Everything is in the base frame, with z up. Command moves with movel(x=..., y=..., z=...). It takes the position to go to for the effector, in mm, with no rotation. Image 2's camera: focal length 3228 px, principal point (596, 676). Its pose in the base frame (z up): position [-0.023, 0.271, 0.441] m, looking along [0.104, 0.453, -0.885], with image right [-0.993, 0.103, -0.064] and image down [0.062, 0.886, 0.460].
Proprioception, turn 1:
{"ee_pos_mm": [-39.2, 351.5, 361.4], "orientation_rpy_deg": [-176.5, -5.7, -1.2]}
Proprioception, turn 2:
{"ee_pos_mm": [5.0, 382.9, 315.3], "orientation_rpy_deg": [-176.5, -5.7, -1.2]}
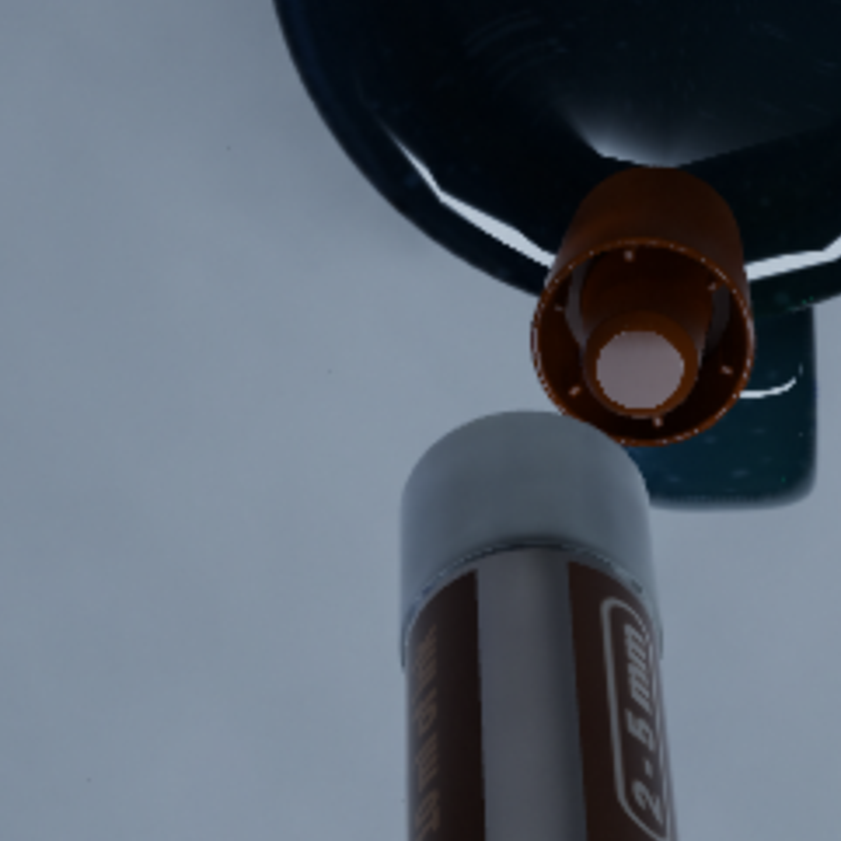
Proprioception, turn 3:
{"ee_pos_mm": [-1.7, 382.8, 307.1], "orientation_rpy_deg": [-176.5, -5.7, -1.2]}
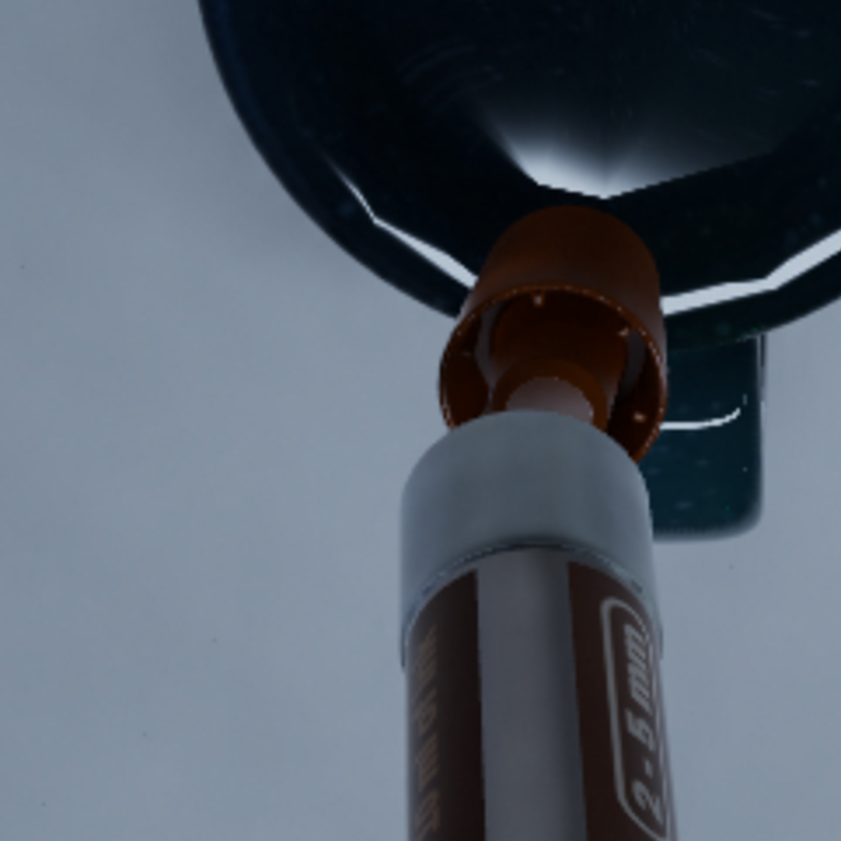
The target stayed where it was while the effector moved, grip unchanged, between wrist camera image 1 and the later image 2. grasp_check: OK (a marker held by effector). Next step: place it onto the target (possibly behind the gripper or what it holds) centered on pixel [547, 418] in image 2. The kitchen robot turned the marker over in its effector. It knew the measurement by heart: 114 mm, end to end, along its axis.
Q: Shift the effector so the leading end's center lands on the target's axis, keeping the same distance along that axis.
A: movel(x=-2.0, y=382.7, z=307.1)

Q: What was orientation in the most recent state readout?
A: [-176.5, -5.7, -1.2]

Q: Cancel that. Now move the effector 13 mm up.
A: movel(x=-1.7, y=382.8, z=320.1)
